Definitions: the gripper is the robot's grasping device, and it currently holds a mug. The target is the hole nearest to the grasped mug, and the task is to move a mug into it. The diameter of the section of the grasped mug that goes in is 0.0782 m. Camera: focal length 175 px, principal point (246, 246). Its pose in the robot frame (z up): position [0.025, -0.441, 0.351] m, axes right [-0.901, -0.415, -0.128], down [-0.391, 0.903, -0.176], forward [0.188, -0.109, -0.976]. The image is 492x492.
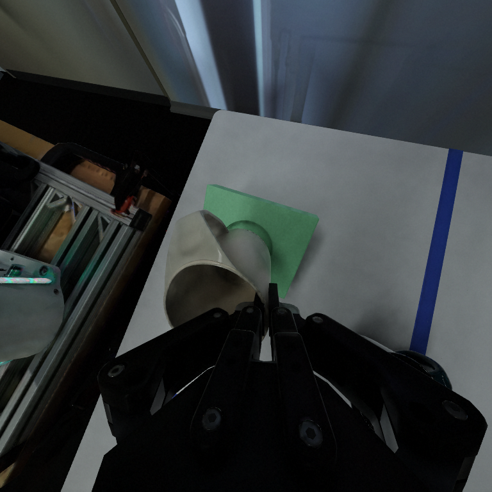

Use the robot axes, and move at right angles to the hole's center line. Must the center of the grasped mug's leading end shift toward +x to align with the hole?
yes
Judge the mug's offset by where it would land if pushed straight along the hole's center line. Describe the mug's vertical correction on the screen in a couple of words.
Move it down
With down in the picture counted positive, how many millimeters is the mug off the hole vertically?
-5.5 mm
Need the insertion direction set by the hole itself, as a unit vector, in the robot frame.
[0.07, -0.51, -0.86]
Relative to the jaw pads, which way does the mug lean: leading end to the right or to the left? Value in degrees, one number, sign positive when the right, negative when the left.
1.2
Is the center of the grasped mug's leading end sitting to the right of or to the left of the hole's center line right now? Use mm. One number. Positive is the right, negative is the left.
6.5
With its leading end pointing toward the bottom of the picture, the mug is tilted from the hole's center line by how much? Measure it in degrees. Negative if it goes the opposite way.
0.7
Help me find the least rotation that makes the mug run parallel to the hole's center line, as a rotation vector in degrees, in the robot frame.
[-2, 5, -3]
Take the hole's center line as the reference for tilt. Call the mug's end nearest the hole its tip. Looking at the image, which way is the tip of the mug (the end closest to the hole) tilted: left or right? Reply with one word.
left
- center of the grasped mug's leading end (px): (239, 257)
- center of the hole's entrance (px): (245, 246)
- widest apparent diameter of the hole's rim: 53 px
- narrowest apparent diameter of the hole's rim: 48 px
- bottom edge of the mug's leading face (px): (239, 284)
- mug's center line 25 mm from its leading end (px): (235, 266)
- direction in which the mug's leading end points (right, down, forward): [0.15, -0.33, 0.93]
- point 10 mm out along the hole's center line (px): (243, 248)
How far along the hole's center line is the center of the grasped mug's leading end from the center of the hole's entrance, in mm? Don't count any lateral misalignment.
Can't tell exactly from this far: about 36 to 64 mm. A closer look would help.
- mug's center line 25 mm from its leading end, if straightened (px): (232, 266)
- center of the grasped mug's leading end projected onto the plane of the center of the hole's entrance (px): (249, 243)
